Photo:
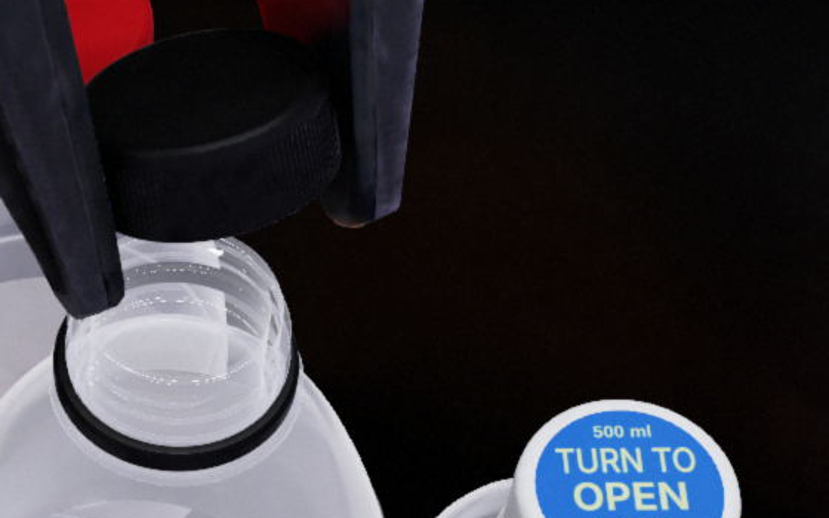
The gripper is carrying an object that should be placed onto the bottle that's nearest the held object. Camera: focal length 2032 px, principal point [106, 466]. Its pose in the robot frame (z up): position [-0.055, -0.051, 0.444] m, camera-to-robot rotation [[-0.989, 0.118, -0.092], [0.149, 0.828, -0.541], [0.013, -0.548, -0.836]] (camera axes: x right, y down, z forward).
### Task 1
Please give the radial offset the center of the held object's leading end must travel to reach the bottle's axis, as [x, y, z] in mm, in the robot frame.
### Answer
[4.6, 8.1, 0.0]

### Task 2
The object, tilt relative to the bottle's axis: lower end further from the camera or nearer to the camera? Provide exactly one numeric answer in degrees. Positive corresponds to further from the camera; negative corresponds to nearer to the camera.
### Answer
-18

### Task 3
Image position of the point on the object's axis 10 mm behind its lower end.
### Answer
[198, 97]

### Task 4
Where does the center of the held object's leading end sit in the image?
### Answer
[213, 173]

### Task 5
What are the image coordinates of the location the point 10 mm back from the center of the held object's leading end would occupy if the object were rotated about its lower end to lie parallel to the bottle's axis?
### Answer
[218, 114]

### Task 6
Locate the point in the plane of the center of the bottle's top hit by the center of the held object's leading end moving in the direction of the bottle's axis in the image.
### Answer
[207, 246]

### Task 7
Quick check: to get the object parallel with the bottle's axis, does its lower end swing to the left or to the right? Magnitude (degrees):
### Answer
left, 14°

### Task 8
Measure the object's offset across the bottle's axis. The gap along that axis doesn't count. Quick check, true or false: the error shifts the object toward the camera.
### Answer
False

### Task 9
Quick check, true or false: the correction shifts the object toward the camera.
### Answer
True

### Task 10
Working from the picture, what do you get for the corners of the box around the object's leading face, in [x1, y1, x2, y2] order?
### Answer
[87, 108, 340, 244]

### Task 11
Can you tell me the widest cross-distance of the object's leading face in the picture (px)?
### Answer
258 px

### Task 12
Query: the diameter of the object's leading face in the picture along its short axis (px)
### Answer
127 px

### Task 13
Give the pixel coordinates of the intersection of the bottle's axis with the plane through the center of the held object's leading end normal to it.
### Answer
[186, 230]

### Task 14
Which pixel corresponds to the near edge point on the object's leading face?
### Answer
[198, 243]

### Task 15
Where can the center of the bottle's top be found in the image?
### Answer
[181, 302]

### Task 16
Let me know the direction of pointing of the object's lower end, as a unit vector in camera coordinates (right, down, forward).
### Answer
[0.21, 0.78, 0.60]

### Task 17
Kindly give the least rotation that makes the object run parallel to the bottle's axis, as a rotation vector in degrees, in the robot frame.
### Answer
[-21, -10, 0]

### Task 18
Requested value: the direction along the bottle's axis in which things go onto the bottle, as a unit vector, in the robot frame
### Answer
[0.00, 0.00, -1.00]

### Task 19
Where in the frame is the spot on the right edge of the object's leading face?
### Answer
[341, 154]
